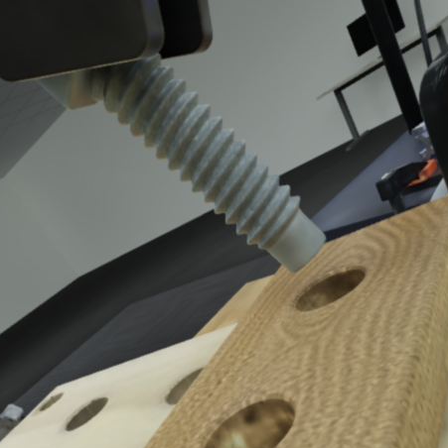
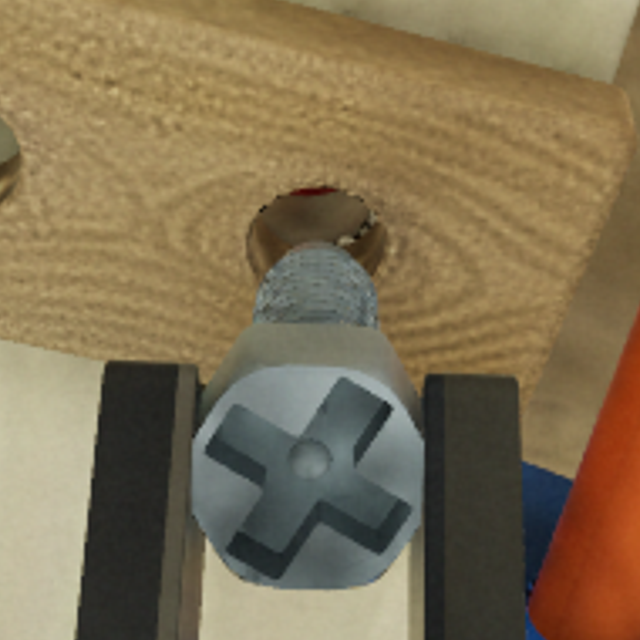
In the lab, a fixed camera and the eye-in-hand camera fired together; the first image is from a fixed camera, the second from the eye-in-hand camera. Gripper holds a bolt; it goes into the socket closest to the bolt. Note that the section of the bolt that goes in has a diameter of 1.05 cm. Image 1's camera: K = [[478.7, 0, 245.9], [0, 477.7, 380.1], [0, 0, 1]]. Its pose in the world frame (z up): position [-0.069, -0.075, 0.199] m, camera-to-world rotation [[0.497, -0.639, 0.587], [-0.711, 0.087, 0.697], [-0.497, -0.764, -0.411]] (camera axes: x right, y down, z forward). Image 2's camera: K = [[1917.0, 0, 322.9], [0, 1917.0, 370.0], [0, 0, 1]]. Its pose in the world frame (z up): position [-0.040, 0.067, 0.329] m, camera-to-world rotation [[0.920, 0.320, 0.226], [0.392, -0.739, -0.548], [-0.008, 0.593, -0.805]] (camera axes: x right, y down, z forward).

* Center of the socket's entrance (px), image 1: (328, 288)
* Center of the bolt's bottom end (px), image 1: (309, 256)
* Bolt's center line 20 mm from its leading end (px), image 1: (221, 169)
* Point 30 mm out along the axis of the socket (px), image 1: (243, 120)
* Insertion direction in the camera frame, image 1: [0.50, 0.76, 0.41]
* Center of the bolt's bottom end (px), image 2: (317, 281)
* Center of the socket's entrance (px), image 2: (317, 247)
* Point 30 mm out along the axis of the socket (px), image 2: (313, 436)
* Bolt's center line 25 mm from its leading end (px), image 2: (314, 361)
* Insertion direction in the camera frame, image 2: [0.01, -0.59, 0.81]
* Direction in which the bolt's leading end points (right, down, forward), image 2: [0.01, -0.31, 0.95]
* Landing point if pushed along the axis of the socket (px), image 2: (318, 244)
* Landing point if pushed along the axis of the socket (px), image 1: (326, 288)
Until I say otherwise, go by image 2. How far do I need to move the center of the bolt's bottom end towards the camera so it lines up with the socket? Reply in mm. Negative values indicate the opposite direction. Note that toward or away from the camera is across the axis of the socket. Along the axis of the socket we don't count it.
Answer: 0
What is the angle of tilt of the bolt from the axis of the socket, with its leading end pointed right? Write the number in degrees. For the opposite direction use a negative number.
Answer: 0
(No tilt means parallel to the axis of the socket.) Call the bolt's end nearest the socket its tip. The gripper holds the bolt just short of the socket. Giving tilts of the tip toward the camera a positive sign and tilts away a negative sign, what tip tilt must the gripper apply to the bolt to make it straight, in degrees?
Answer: +18°
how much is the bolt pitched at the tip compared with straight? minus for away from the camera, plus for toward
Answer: -18°
